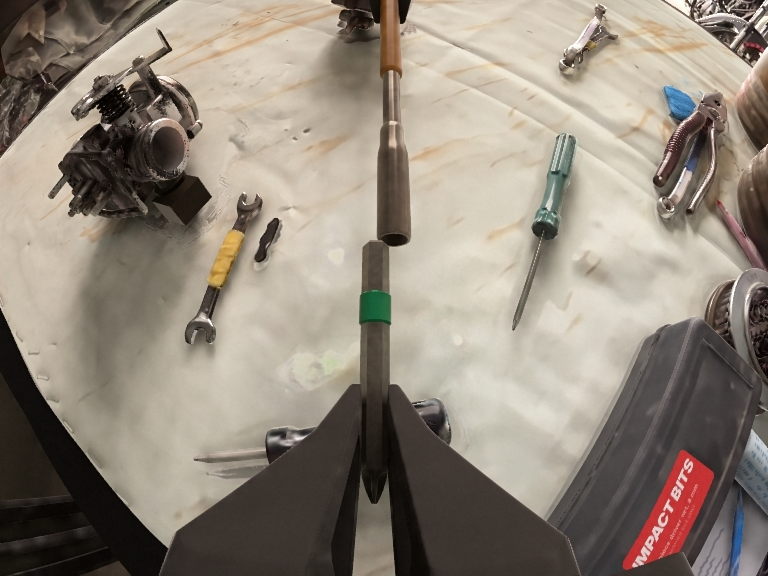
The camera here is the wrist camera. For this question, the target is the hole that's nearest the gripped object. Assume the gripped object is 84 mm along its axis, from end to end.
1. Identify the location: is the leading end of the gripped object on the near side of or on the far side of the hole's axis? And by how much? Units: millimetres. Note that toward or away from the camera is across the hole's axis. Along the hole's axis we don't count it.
2.1 mm to the near side

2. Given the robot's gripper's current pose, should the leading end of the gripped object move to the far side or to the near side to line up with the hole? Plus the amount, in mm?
2.1 mm to the far side

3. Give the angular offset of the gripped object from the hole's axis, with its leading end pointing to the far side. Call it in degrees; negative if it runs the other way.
2

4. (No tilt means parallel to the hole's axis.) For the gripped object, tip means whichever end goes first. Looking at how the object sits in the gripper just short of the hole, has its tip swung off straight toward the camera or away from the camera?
Its tip has swung 2° away from the camera.

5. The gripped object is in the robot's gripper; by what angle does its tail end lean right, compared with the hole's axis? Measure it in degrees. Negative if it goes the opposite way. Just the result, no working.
0

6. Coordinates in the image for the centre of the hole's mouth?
(394, 239)

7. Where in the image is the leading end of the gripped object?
(375, 245)

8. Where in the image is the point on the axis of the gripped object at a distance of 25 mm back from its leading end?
(375, 314)

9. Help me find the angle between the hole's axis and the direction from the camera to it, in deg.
64

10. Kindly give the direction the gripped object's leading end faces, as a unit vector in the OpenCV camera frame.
[0.00, -0.93, 0.37]

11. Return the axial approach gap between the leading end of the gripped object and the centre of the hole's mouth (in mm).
3.0

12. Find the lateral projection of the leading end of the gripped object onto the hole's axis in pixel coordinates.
(394, 247)
